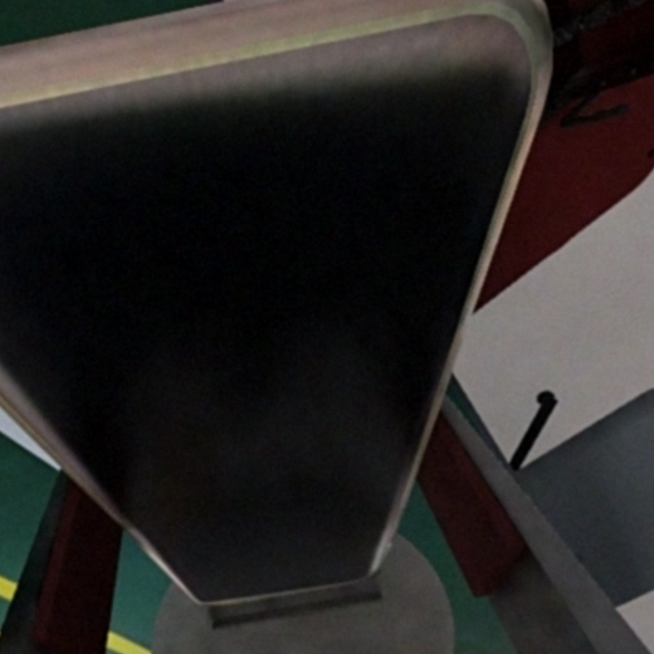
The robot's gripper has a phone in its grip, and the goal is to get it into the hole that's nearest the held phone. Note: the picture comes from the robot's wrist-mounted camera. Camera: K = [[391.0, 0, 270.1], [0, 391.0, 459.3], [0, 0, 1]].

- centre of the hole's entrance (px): (294, 602)
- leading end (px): (289, 584)
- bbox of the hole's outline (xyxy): [205, 576, 387, 630]
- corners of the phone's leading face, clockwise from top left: (213, 586), (362, 560), (368, 582), (214, 608)
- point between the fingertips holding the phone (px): (259, 461)
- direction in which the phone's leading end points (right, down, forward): [0.12, 0.57, 0.81]
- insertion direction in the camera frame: [0.17, 0.82, 0.54]
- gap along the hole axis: 12.0 mm
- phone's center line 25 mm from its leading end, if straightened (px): (281, 546)
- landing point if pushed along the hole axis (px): (293, 600)
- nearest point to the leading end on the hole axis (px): (290, 586)
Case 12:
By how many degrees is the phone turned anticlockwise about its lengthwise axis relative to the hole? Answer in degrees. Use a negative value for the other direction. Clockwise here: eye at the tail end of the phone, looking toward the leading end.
0
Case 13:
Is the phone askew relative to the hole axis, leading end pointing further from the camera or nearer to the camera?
further
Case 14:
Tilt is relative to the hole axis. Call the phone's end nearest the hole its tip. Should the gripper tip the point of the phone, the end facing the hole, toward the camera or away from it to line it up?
Toward the camera
